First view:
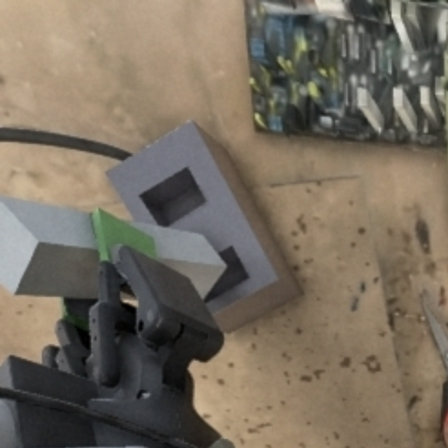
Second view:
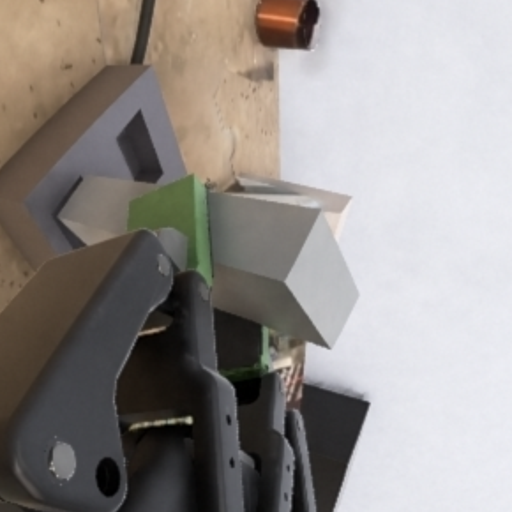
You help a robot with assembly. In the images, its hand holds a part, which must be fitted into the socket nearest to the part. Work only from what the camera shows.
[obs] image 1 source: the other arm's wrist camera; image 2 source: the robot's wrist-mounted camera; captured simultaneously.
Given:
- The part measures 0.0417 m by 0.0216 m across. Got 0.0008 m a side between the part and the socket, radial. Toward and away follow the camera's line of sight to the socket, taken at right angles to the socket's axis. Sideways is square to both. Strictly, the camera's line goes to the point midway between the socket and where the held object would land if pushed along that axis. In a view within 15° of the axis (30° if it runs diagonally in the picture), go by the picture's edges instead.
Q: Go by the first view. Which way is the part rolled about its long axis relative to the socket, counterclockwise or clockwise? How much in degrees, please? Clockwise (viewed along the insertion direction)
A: Counterclockwise, 8°
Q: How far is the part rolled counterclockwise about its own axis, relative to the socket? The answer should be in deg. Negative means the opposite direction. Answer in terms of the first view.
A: 8
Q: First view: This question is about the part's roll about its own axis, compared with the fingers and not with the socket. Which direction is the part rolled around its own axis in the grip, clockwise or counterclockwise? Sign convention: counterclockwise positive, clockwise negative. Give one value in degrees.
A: 3
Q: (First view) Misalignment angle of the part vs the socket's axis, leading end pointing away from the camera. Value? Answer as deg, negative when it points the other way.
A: -1
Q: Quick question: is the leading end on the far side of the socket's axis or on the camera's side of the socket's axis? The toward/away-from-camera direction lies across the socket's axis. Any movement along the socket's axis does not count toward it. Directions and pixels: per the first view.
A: Far side
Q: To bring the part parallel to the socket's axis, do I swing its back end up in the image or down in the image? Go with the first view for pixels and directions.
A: Up
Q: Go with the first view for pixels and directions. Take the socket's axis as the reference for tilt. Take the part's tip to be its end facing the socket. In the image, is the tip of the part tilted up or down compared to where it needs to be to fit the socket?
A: up
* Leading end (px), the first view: (200, 270)
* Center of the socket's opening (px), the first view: (218, 275)
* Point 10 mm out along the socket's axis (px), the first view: (206, 269)
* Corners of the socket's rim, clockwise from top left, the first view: (184, 271), (232, 244), (251, 278), (204, 304)
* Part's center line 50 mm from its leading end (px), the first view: (128, 262)
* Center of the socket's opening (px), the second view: (84, 227)
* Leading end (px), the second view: (100, 225)
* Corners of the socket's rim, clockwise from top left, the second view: (80, 174), (114, 240), (89, 276), (49, 212)
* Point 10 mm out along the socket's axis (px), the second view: (101, 231)
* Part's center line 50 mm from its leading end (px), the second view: (178, 247)
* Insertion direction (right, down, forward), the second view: [-0.88, -0.21, 0.43]
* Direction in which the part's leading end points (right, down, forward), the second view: [-0.72, -0.19, 0.67]
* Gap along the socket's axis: 11.1 mm
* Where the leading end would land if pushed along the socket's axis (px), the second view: (82, 221)
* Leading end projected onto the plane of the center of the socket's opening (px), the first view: (213, 277)
